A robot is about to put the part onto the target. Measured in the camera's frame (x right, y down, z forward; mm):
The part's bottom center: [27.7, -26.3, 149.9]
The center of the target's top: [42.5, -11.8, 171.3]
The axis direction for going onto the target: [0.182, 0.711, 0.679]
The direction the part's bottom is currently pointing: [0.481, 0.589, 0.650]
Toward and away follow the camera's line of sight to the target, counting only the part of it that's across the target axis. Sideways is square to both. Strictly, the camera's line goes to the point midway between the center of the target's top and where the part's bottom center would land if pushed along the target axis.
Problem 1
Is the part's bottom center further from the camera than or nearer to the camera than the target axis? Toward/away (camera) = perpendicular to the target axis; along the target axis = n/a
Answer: nearer

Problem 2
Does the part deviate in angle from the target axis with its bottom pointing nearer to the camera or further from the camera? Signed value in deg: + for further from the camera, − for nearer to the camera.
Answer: 6

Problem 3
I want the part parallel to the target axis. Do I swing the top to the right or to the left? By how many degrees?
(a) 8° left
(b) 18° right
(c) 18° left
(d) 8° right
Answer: b

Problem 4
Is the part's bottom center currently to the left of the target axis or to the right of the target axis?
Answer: left
